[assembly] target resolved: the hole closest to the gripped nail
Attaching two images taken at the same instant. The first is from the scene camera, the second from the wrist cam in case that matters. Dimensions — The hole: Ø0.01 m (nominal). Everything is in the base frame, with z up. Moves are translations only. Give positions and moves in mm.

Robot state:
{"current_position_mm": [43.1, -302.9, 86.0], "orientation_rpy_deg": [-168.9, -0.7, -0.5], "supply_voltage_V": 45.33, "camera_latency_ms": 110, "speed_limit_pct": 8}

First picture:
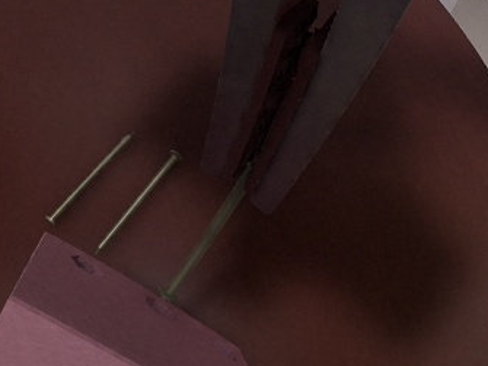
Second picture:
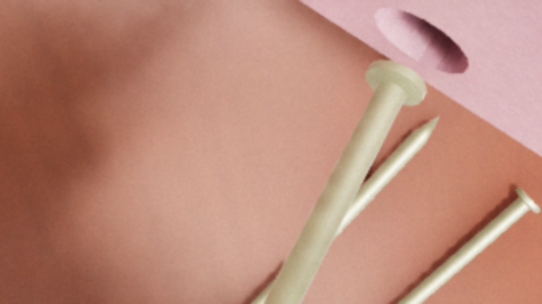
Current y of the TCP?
-302.9
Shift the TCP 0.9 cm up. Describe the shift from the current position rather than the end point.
[0.0, 0.0, 9.0]
